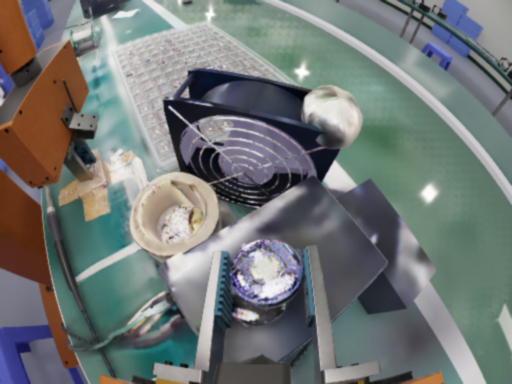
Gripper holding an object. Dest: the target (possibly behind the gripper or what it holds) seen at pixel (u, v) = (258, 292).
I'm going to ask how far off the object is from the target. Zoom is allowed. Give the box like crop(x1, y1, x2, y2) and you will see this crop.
crop(180, 210, 310, 340)
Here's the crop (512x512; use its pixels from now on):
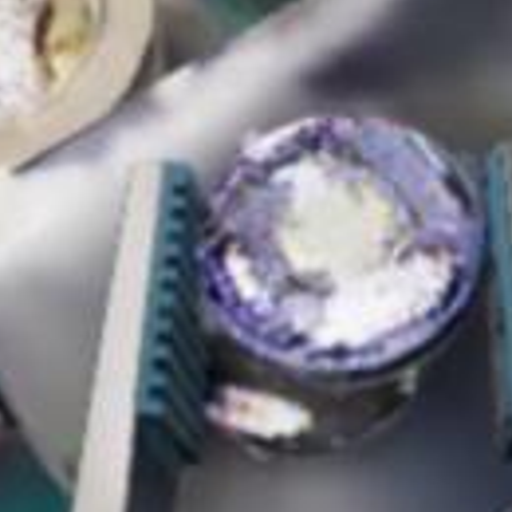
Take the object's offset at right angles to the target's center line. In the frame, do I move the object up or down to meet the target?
down
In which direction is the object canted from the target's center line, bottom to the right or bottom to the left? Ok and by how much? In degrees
12° right
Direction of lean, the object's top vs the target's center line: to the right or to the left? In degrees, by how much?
12° left
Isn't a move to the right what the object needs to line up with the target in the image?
No
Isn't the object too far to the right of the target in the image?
Yes
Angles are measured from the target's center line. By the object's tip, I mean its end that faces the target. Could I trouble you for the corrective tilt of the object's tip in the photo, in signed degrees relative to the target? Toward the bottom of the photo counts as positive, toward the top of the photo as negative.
-11°
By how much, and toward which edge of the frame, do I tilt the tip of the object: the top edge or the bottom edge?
11° toward the top edge
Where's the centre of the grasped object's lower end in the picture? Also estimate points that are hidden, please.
(343, 256)
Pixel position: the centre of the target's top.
(307, 323)
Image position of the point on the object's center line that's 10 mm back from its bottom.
(338, 233)
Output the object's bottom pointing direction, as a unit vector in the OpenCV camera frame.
[0.12, 0.65, 0.75]
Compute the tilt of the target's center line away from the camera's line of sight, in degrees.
8
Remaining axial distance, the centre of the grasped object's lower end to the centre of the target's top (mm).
Can't tell exactly from nearly end-on: about 0 to 11 mm. A side view would help.
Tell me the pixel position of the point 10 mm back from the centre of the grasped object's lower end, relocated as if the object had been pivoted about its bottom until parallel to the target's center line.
(351, 244)
